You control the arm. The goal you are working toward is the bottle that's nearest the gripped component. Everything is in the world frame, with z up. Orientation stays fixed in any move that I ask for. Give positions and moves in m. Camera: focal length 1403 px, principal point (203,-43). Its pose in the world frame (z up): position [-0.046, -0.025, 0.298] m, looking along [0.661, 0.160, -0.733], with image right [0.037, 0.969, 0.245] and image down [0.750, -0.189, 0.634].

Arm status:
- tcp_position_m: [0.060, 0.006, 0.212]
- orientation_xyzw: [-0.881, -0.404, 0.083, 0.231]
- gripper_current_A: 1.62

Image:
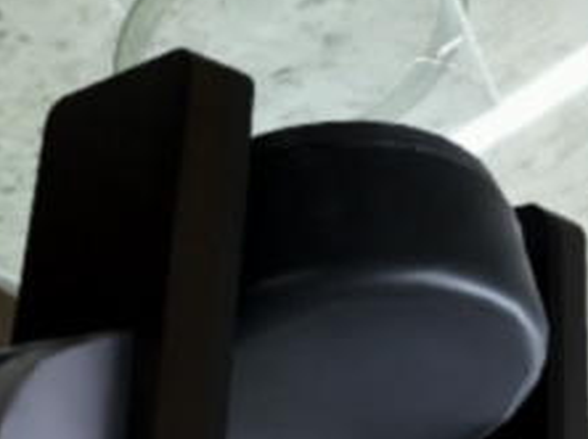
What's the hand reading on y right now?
0.006 m

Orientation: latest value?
[-0.881, -0.404, 0.083, 0.231]

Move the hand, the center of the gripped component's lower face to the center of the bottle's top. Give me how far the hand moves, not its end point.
[-0.005, 0.007, -0.004]
